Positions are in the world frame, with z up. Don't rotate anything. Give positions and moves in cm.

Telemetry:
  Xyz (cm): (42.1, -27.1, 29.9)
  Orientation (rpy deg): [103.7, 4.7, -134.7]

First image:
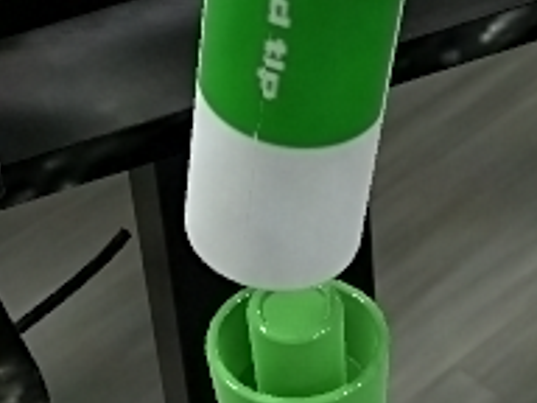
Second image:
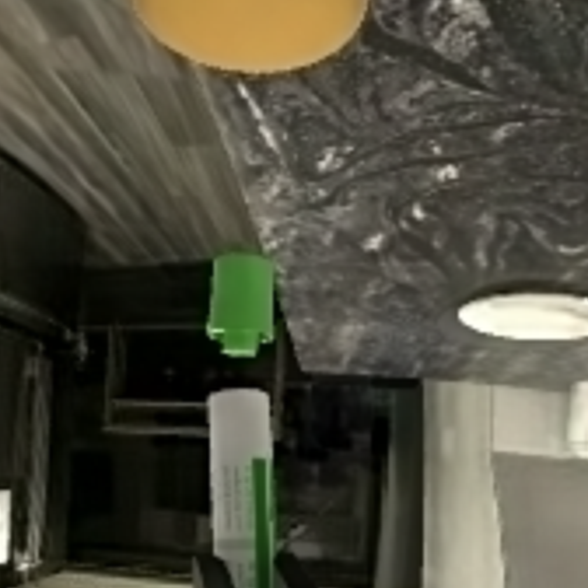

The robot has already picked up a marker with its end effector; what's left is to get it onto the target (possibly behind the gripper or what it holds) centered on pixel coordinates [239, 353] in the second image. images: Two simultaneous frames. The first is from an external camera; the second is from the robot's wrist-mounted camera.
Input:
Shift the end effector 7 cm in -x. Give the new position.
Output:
(35.1, -27.1, 29.9)
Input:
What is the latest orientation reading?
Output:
[103.7, 4.7, -134.7]
